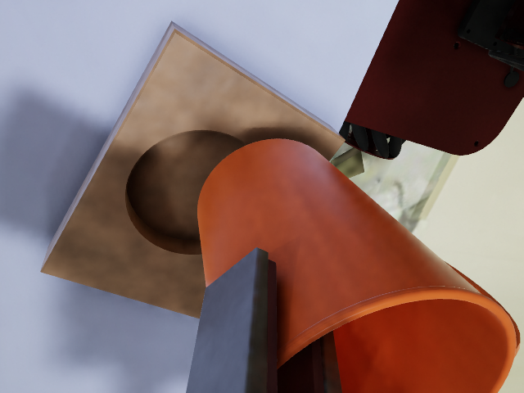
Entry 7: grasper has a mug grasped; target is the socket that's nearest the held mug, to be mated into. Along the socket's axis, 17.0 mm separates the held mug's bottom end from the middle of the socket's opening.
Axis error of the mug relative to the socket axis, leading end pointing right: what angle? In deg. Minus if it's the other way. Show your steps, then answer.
Leading end at [268, 205]
50 mm back along its center line: [305, 273]
If it were straight, that would be at [302, 274]
The difference has a component of 2.7 px right
At about 2.66 px/mm, that's 2.7 / 2.66 = 1.0 mm
Its rear end leans asin(1.0 / 50) = 1° that way, so its leading end points left
Answer: -1
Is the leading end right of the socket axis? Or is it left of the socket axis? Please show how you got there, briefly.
Leading end at [268, 205], socket at [200, 197]
Gap along the axis ≈ 17.0 mm
Pushed straight in, it lands at [260, 187]
Its miss has a component of 59.7 px right
Scale that way ≈ 1.99 px/mm
Offset = 59.7 / 1.99 = 30.0 mm
Answer: Right
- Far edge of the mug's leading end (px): [284, 256]
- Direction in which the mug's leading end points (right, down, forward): [-0.26, -0.49, 0.83]
